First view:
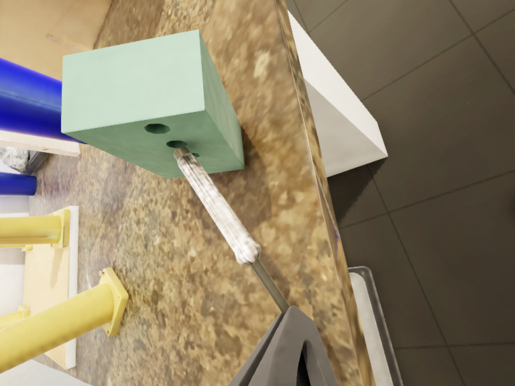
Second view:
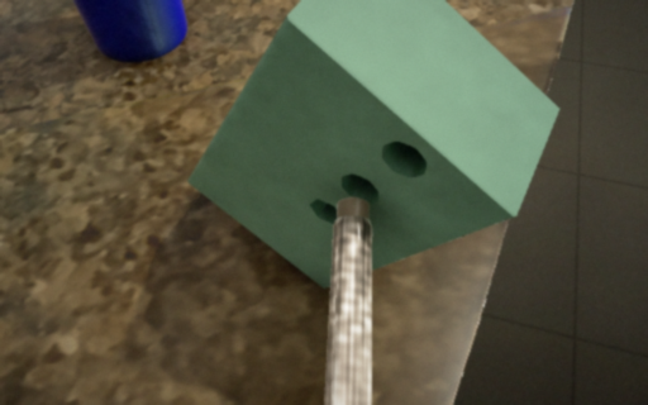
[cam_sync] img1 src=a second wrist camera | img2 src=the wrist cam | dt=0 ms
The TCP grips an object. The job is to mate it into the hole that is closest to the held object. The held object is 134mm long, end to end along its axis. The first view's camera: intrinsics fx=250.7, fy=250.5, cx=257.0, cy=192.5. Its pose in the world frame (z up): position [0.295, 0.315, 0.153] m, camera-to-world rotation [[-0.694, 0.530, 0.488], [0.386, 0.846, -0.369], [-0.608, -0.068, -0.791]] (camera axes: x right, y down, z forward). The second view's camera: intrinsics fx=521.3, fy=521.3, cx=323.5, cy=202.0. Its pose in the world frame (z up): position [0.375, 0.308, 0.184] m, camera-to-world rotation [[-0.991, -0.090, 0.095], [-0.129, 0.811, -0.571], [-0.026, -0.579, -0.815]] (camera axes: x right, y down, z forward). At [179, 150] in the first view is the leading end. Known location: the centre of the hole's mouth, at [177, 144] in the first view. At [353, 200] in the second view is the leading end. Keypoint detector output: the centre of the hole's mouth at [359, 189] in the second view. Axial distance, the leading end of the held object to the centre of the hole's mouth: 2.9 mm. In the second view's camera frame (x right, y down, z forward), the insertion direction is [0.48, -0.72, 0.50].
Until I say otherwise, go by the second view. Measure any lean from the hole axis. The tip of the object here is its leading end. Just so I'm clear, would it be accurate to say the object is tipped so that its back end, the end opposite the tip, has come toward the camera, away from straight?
No
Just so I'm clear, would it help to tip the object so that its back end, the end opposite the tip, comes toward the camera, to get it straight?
Yes
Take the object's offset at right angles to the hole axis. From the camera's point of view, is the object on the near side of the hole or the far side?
The far side.
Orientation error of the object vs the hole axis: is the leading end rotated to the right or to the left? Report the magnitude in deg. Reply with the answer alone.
28.3° left
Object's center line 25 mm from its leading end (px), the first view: [203, 185]
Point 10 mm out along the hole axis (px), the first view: [178, 161]
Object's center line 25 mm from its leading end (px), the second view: [350, 293]
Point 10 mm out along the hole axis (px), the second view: [342, 217]
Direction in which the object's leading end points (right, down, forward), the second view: [0.05, -0.93, 0.36]
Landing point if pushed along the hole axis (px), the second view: [358, 192]
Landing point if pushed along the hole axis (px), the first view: [179, 145]
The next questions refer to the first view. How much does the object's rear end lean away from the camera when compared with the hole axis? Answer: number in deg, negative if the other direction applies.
-12.7
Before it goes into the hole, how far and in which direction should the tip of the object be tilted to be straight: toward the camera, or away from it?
12.7° toward the camera
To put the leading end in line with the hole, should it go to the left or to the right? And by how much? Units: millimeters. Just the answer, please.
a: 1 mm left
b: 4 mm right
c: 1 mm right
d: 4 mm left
a
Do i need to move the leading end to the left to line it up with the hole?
Yes
